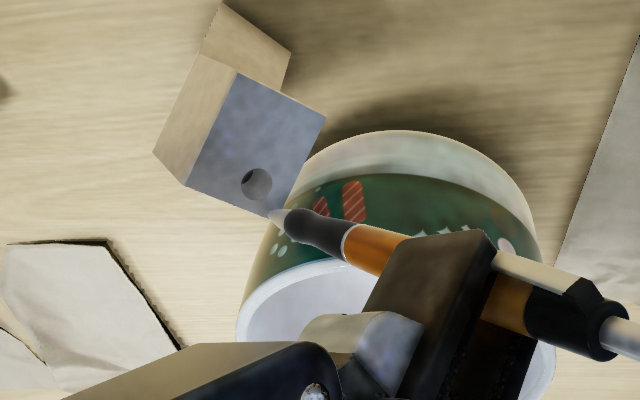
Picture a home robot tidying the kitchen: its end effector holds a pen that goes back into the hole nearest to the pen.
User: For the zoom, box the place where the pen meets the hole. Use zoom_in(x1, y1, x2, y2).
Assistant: zoom_in(180, 140, 340, 300)
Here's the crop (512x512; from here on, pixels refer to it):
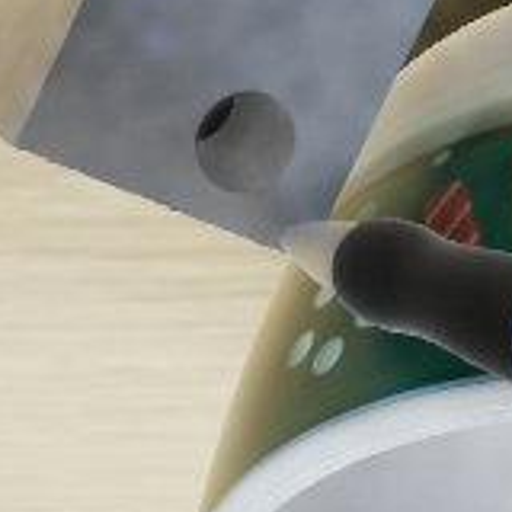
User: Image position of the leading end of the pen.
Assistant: (292, 239)
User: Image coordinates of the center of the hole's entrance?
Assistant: (245, 142)
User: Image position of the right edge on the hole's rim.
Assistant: (295, 135)
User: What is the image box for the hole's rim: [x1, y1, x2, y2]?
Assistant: [195, 90, 295, 193]
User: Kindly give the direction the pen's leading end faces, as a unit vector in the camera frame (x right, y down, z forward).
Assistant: [-0.49, -0.13, 0.86]
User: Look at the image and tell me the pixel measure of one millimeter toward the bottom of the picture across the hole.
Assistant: 9.7
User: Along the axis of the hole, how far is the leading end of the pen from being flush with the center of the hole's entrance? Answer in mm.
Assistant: 1.5 mm
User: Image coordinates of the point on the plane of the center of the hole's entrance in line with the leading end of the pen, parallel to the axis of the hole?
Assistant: (287, 234)
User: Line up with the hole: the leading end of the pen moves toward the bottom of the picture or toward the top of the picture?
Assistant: Up
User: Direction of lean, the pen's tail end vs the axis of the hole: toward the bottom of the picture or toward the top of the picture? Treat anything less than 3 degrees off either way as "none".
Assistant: Up
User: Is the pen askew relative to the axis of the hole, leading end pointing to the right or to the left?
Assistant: Left
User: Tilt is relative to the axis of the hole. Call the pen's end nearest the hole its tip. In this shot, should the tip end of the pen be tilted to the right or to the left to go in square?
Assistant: It should be tilted to the right.
